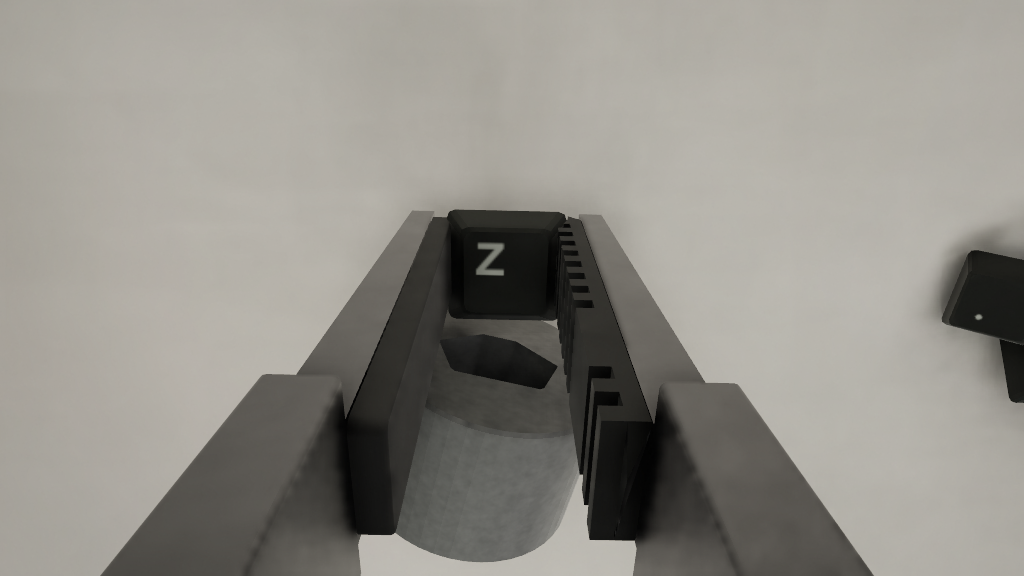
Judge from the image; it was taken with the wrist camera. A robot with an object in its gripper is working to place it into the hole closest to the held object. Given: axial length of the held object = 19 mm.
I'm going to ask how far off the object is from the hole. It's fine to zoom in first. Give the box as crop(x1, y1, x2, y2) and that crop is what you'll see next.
crop(370, 210, 660, 500)
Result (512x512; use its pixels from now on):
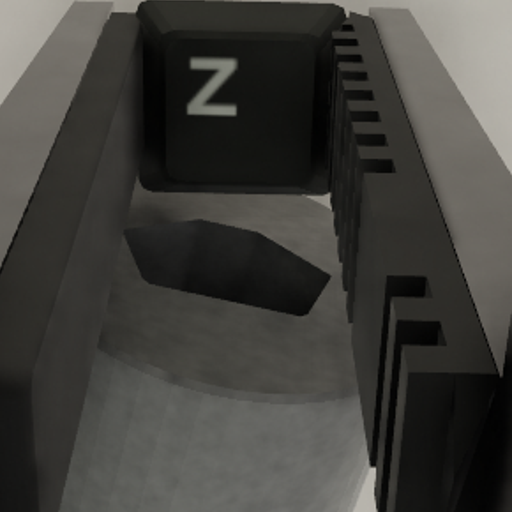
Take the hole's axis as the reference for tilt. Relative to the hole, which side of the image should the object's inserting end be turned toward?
Left
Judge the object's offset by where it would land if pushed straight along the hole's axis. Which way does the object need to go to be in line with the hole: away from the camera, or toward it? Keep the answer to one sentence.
It needs to go toward the camera.
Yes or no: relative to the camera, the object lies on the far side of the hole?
Yes
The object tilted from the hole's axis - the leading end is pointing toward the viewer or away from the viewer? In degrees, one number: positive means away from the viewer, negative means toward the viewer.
-0.7
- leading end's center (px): (237, 199)
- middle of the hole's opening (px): (227, 260)
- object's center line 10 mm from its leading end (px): (239, 98)
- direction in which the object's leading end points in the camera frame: [-0.02, 0.92, 0.39]
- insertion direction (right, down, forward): [-0.25, 0.88, 0.41]
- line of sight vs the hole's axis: 59.2°
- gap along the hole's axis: 2.8 mm
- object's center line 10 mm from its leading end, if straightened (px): (264, 103)
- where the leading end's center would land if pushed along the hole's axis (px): (230, 225)
